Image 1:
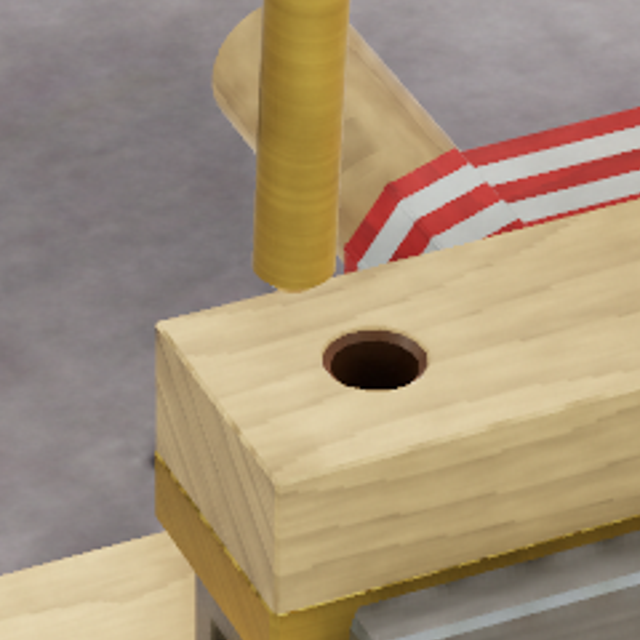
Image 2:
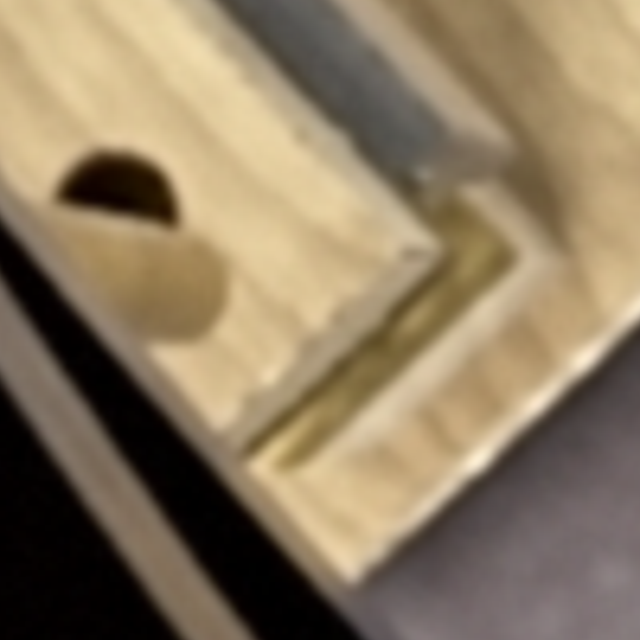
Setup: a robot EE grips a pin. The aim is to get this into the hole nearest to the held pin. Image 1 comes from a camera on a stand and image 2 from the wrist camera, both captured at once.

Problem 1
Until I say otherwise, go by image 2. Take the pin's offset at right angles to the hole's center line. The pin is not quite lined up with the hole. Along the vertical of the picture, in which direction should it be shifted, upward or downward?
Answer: Upward

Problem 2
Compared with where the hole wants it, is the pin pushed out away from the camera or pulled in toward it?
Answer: Pulled in

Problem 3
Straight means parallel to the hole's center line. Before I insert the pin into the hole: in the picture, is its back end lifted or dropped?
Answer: Lifted
